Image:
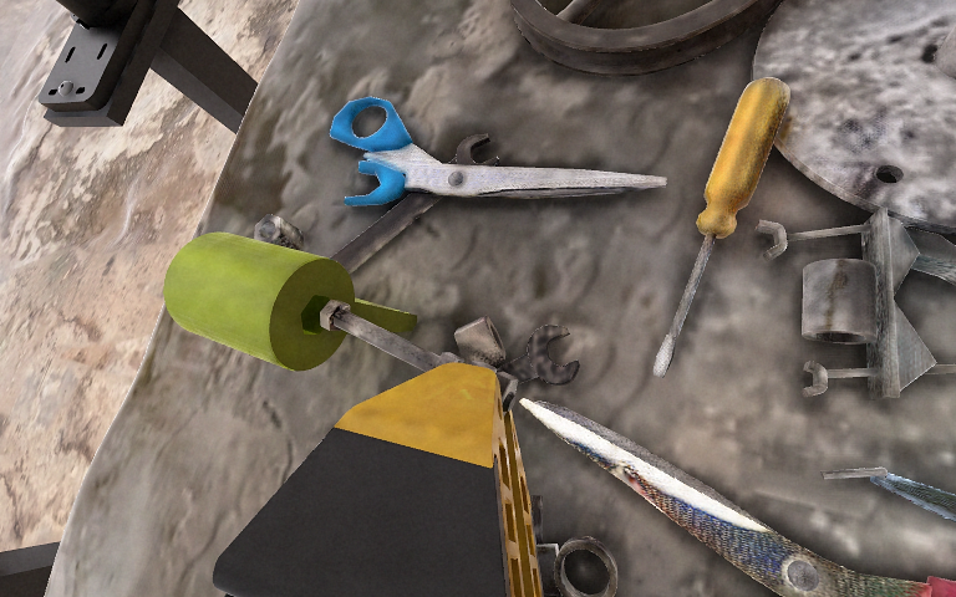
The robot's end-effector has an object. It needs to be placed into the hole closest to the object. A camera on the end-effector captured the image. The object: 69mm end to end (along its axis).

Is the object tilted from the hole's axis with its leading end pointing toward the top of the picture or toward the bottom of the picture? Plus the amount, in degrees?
Up, 8 degrees
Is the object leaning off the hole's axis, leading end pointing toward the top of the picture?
Yes
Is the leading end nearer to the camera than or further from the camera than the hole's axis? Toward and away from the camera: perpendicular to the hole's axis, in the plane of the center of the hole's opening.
Nearer
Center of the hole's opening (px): (316, 315)
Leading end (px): (331, 313)
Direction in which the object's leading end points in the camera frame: [-0.86, -0.35, 0.38]
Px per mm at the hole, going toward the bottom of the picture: 2.9
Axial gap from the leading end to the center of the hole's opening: 8.0 mm
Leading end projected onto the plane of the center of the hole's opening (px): (313, 307)
